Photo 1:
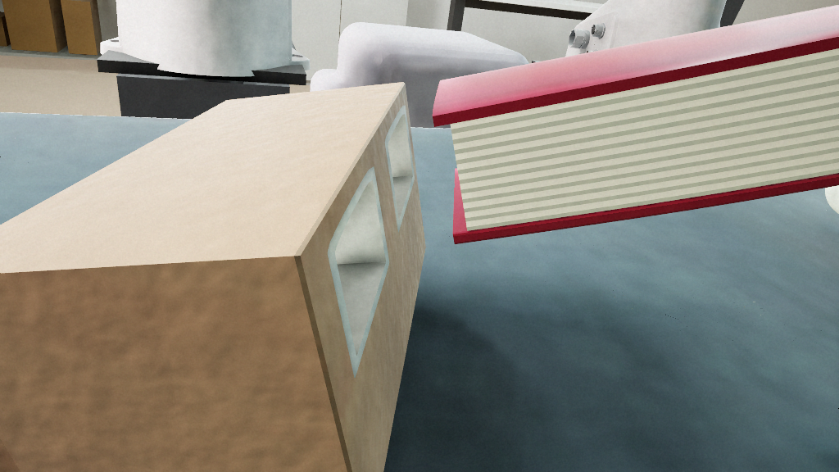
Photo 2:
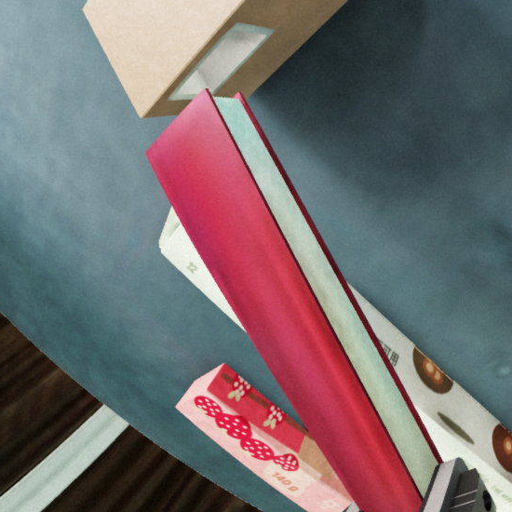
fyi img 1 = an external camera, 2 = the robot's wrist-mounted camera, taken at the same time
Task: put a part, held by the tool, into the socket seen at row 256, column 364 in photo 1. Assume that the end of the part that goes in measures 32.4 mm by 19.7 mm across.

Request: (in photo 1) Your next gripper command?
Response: Tilt the part's tail end 4.7° down in the image, pivoting on its leading end. Twist it 2.9° counterclockwise, as seen from its tail end. Shift the part 18 mm down in the image and 16 mm farther from the camera. Then push it straight in.
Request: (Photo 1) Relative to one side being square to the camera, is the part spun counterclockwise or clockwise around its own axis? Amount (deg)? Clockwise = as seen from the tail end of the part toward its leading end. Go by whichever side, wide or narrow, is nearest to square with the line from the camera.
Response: Counterclockwise, 14.2°
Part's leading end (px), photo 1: (445, 151)
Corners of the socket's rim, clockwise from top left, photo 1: (371, 174), (386, 262), (356, 357), (333, 248)
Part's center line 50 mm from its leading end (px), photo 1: (774, 96)
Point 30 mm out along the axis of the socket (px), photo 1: (519, 247)
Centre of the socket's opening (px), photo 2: (220, 64)
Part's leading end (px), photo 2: (192, 122)
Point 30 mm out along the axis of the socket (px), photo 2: (264, 130)
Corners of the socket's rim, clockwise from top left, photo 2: (232, 29), (267, 35), (211, 93), (174, 94)
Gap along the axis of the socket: 19 mm
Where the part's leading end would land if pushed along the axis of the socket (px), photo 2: (165, 78)
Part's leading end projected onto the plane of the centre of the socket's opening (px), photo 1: (334, 160)
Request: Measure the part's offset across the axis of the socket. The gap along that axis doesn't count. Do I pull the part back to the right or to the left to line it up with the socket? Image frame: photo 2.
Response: right
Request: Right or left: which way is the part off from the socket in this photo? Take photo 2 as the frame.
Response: It's off to the left.
